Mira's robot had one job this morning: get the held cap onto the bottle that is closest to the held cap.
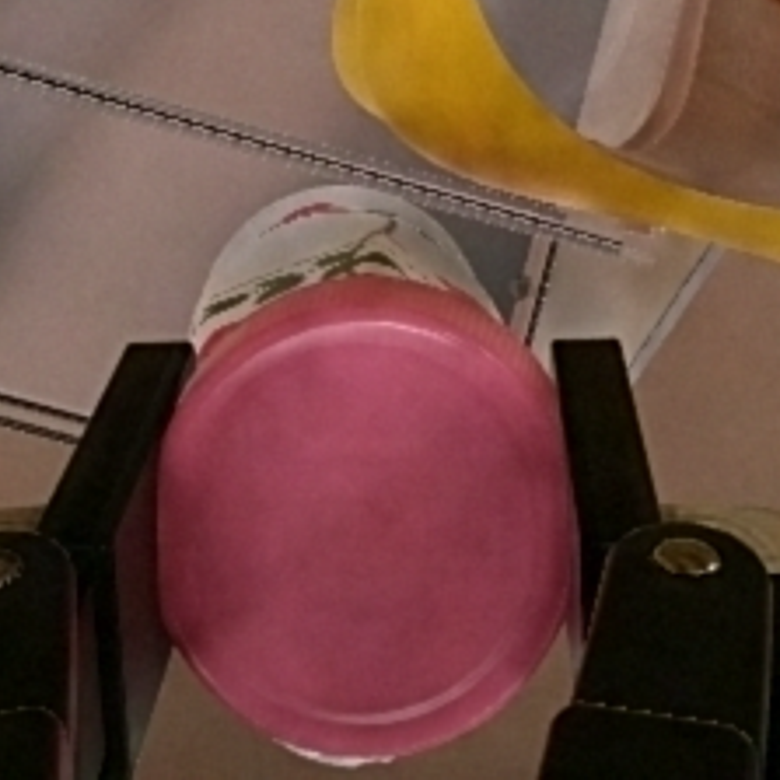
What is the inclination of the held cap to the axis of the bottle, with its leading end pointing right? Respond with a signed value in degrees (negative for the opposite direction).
6
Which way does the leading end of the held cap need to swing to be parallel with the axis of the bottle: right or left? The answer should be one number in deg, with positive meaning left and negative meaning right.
6
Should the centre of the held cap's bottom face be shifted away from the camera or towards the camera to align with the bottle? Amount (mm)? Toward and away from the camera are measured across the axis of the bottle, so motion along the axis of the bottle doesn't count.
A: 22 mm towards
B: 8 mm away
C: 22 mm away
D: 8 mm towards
C
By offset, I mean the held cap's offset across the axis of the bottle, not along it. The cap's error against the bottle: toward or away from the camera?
Toward
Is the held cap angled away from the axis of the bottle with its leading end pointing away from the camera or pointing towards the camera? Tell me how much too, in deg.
1 deg away
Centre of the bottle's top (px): (361, 608)
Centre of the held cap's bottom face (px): (369, 494)
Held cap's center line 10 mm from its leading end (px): (362, 525)
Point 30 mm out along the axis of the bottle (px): (369, 717)
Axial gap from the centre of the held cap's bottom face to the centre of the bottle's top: 35 mm
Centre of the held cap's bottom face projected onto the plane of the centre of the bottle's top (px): (360, 411)
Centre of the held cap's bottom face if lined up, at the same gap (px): (370, 739)
